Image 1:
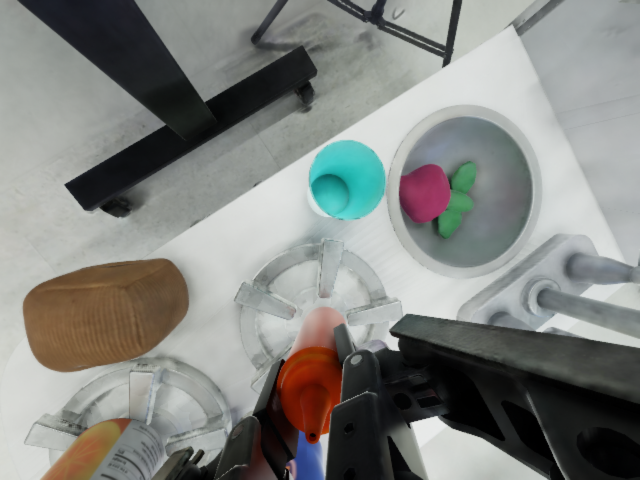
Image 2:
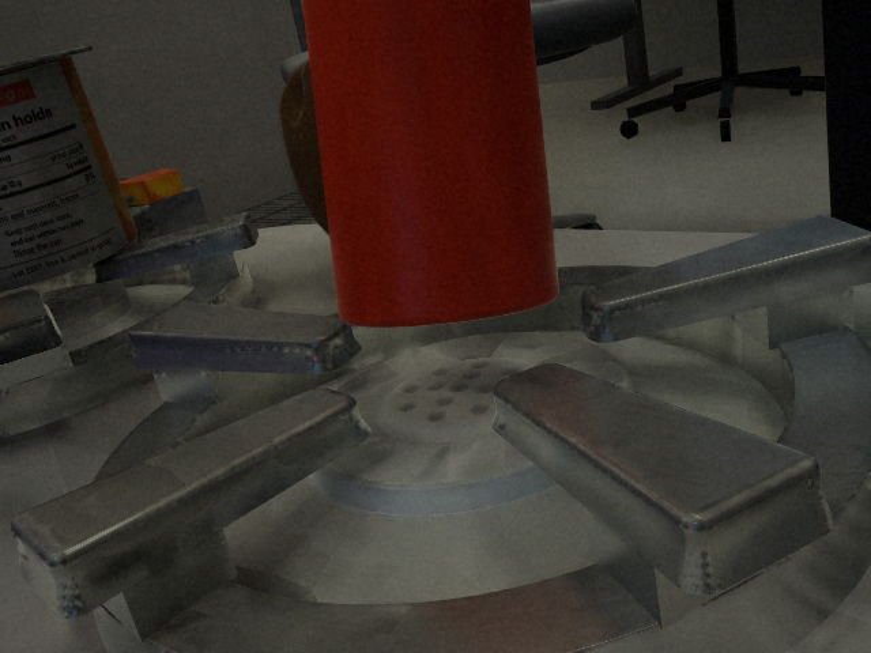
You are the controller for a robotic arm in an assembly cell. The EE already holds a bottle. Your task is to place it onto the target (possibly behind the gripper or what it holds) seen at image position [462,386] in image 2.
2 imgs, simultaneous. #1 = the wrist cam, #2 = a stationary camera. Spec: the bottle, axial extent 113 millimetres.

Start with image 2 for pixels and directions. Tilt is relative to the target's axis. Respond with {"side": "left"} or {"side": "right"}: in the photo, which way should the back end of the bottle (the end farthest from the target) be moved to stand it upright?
{"side": "left"}
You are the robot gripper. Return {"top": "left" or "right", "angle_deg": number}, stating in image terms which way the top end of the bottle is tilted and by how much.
{"top": "right", "angle_deg": 5}
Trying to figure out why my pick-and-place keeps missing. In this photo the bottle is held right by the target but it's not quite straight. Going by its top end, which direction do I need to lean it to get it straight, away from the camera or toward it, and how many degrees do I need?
Toward the camera, 13°
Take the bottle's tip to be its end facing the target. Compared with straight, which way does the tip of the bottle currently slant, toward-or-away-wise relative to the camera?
Toward the camera
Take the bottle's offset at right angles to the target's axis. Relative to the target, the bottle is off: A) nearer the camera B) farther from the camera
A
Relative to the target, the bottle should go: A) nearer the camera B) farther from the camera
B
